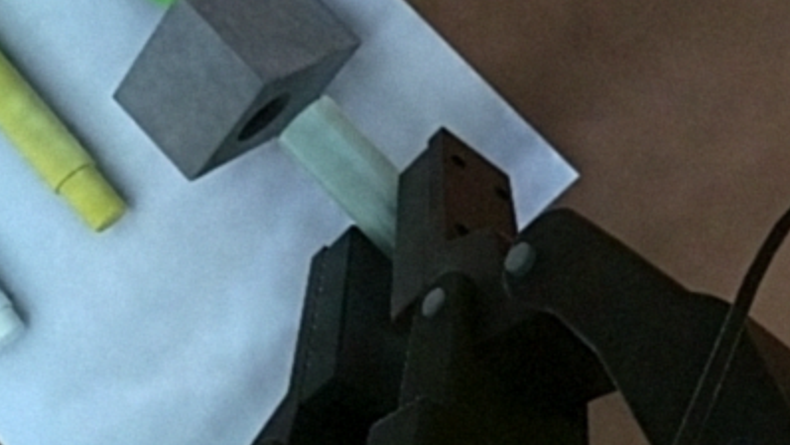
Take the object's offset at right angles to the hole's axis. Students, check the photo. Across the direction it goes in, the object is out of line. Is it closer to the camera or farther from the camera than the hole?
Closer

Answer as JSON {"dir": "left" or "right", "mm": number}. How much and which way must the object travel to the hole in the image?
{"dir": "left", "mm": 6.0}
